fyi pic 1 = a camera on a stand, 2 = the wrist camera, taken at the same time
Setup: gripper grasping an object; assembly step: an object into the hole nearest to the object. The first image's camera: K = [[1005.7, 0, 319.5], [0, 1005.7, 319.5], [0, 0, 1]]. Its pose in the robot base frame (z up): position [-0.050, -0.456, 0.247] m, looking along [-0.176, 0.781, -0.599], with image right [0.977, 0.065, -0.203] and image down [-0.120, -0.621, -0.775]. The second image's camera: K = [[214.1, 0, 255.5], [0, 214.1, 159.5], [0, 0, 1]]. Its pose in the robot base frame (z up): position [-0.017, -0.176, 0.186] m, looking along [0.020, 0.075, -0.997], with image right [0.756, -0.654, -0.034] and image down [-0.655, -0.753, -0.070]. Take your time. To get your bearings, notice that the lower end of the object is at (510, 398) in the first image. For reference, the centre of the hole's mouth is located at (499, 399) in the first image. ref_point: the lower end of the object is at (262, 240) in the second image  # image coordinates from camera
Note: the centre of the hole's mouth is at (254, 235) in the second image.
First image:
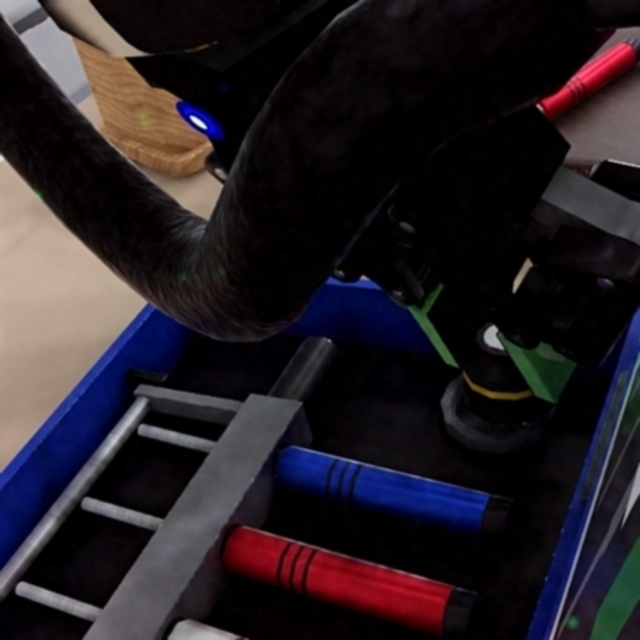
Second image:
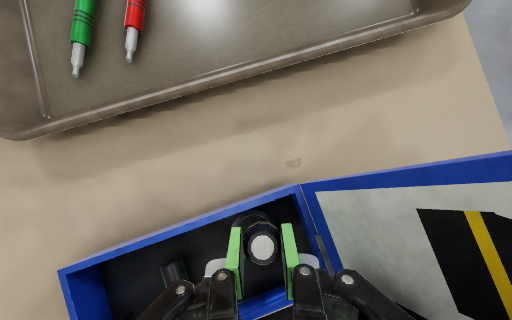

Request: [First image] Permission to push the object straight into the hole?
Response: Not yet. Tilt the object's back end 3.9 deg to the left and 4.3 deg nearer to the camera, pivoting on its leading end. Shift the object 3.6 mm to the left and 6.0 mm further from the camera. Then push it straight in.
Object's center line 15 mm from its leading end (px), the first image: (508, 361)
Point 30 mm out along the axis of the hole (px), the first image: (489, 329)
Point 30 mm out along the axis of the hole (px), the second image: (252, 248)
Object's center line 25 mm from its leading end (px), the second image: (262, 247)
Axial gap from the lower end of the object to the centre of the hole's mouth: 5.4 mm
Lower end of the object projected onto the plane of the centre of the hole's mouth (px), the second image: (262, 237)
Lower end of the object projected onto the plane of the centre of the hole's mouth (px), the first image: (511, 410)
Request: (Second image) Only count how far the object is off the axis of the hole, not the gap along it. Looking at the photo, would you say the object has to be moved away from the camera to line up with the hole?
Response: No
